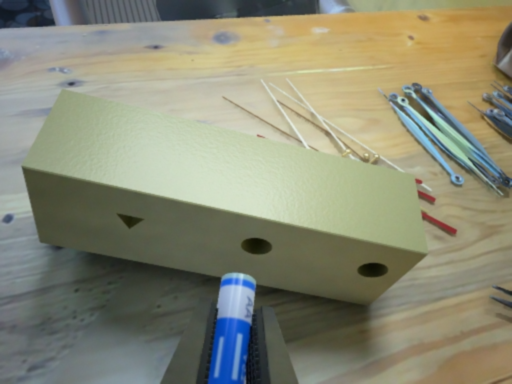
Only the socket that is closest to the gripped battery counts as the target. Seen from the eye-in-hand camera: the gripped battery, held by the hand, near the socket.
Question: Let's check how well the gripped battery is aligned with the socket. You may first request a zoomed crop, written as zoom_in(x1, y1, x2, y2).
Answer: zoom_in(80, 74, 390, 384)
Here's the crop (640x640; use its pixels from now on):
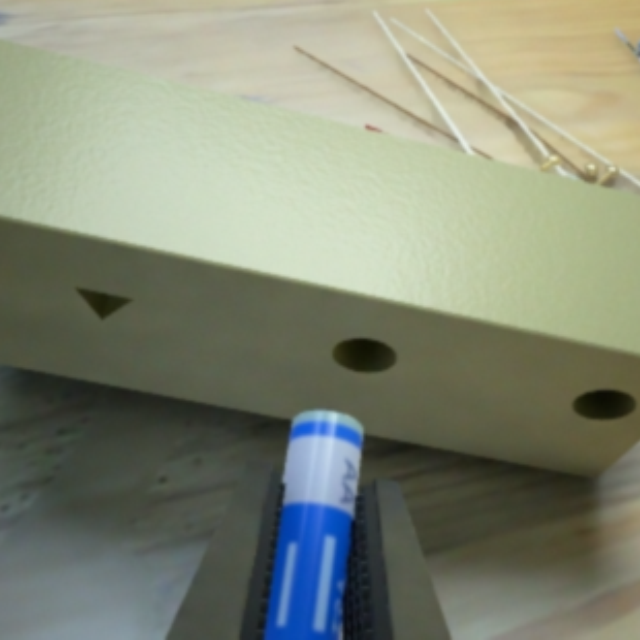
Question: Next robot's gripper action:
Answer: Tilt the gripped battery's rear end 4.2° to the near side, pivoting on its leading end. Move the gripped battery 6.1 mm right and 16.2 mm to the far side. Then guide it straight in.
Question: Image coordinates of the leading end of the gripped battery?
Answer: (328, 424)
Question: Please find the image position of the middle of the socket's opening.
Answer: (364, 356)
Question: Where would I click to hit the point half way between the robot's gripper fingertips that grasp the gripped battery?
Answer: (313, 533)
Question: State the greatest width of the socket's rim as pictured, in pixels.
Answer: 65
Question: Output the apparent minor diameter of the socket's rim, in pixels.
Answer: 34
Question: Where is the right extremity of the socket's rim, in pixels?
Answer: (397, 359)
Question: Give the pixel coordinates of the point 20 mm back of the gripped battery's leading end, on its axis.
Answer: (314, 525)
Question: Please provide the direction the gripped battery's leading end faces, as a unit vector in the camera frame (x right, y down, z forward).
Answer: [0.11, -0.82, 0.56]
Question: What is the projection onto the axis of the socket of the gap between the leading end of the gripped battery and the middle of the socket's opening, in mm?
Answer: 26.0
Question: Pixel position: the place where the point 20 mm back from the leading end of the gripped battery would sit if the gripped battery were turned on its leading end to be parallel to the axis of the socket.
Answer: (317, 523)
